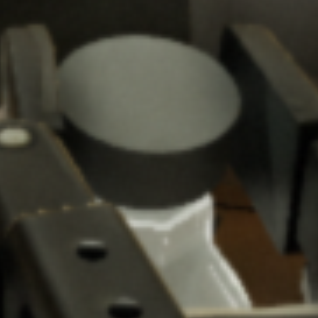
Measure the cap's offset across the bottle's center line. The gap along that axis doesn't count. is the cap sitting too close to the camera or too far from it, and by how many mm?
too far from the camera, 4.8 mm
